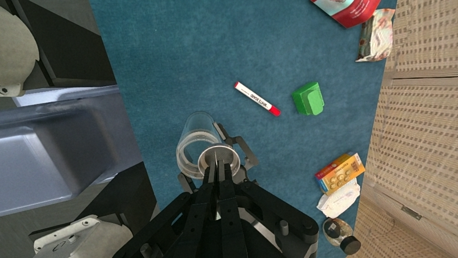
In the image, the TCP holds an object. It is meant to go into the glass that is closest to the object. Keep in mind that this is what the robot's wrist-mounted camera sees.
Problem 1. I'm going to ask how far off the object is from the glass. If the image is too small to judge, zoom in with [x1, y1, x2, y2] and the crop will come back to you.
[150, 60, 300, 210]
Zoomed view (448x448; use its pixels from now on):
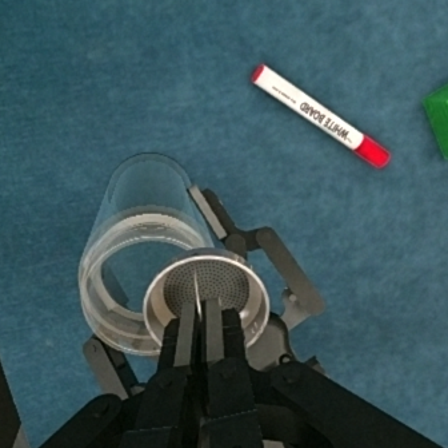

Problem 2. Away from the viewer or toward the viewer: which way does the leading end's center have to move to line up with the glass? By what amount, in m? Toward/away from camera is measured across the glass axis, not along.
away, 0.0057 m

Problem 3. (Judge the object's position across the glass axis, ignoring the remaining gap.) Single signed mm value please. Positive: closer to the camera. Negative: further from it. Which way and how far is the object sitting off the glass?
5.7

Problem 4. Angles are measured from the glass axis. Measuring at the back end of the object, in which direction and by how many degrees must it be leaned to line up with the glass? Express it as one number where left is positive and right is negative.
-7°

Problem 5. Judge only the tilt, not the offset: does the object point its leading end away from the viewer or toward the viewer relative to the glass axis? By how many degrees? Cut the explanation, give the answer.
toward, 6°

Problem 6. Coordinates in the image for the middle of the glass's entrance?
[151, 298]

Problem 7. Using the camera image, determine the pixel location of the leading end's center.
[206, 291]

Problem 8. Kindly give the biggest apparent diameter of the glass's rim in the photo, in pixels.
124 px

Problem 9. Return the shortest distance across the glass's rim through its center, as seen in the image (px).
108 px

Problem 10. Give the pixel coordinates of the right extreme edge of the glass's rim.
[211, 288]

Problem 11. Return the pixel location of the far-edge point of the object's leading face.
[211, 330]

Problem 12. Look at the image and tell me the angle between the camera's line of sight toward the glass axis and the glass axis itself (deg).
28°

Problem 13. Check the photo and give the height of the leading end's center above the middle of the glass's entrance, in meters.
0.0129 m

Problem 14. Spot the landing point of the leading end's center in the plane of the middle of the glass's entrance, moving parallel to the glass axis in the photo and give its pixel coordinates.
[203, 278]

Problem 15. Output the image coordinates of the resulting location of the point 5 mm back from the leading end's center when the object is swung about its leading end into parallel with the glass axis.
[208, 296]
